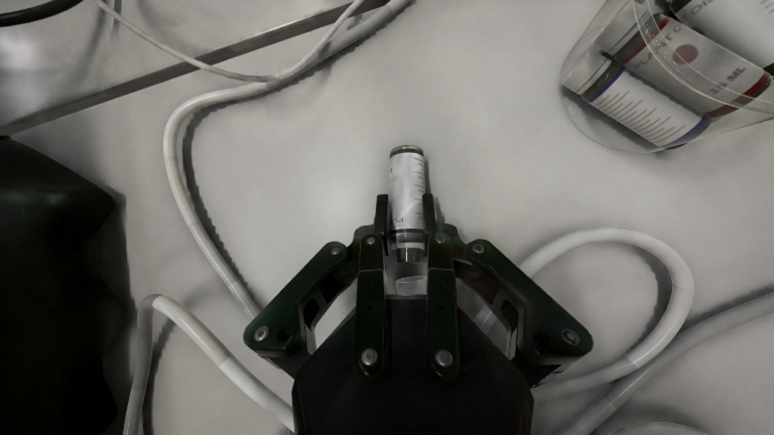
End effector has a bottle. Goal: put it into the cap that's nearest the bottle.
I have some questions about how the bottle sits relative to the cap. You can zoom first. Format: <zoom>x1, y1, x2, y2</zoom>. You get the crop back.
<zoom>300, 140, 460, 300</zoom>
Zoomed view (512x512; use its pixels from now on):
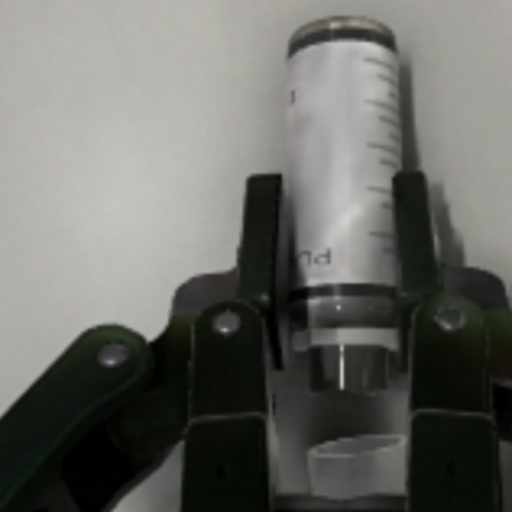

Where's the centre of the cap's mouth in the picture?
(358, 445)

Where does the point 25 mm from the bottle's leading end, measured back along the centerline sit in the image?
(345, 270)

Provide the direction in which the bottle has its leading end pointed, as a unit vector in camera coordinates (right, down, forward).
[0.00, 0.98, -0.20]

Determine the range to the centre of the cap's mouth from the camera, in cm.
17.1 cm

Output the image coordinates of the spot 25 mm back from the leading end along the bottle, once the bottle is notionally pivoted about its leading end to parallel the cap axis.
(329, 270)

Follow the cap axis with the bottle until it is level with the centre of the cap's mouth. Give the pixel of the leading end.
(357, 454)

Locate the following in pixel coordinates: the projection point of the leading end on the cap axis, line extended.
(349, 388)

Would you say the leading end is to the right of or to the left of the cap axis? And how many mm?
0.5 mm left

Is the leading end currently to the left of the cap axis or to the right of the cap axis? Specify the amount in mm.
0.5 mm left

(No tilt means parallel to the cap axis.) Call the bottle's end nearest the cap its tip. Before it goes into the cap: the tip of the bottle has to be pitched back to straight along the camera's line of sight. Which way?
Away from the lens

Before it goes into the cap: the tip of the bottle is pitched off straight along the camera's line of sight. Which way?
Toward the lens

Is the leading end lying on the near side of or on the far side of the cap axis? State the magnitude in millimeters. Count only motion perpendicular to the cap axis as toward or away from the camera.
Can't tell exactly from this view: somewhere between 16.0 mm to the near side and 0.0 mm. A closer look or another angle would help.

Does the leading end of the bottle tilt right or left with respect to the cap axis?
left

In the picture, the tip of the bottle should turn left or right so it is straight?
right

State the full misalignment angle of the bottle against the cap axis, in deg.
10
